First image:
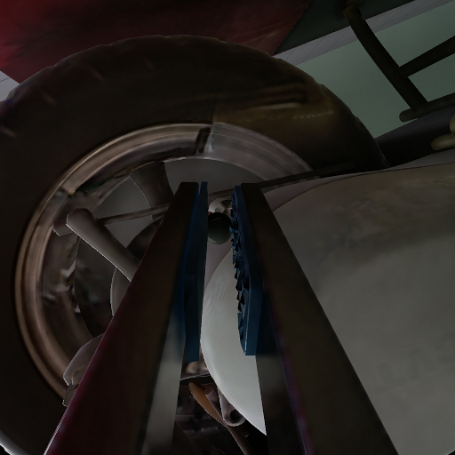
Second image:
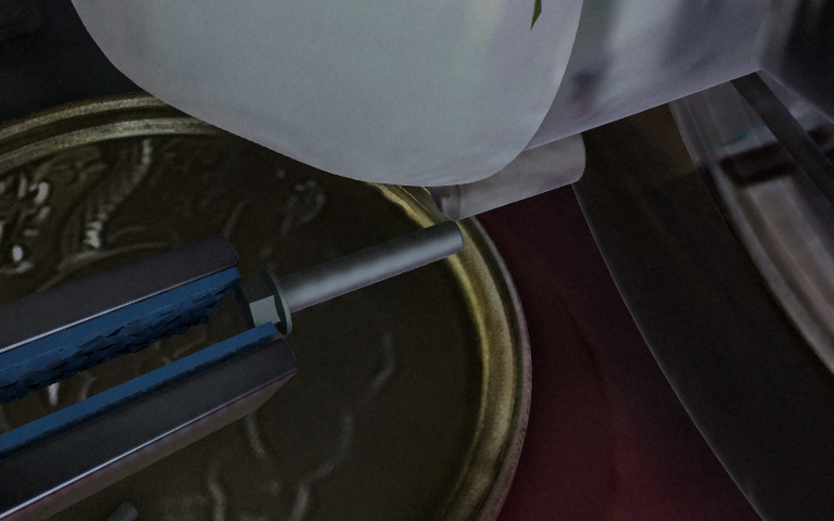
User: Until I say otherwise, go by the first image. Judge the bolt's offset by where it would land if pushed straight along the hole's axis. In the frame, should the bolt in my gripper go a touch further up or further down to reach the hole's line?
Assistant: up
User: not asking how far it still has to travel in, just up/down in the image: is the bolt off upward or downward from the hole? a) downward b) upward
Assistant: a
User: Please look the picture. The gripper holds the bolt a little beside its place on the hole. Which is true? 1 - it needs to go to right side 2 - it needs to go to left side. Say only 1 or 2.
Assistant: 1
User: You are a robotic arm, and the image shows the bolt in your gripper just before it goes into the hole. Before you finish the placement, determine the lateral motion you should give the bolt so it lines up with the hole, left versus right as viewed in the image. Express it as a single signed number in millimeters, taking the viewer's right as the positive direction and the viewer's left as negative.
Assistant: +10.6 mm
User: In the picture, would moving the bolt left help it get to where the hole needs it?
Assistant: No
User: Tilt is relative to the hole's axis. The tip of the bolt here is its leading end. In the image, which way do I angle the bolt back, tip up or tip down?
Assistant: Tip down
